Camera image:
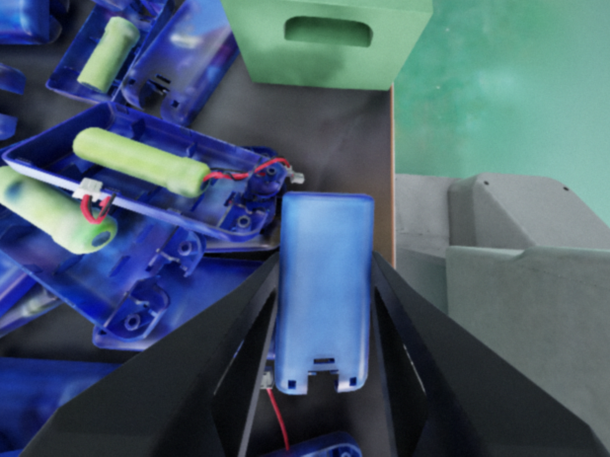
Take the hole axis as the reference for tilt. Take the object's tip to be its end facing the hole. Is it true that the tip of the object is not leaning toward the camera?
No

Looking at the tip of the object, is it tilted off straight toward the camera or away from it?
Toward

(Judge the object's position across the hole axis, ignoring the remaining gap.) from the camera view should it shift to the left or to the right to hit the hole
to the left

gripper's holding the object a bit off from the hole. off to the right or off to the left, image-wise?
to the right

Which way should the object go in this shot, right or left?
It should go left.

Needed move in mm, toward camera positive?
11.3 mm

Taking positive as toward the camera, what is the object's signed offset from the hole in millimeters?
-11.3 mm

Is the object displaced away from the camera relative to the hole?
Yes
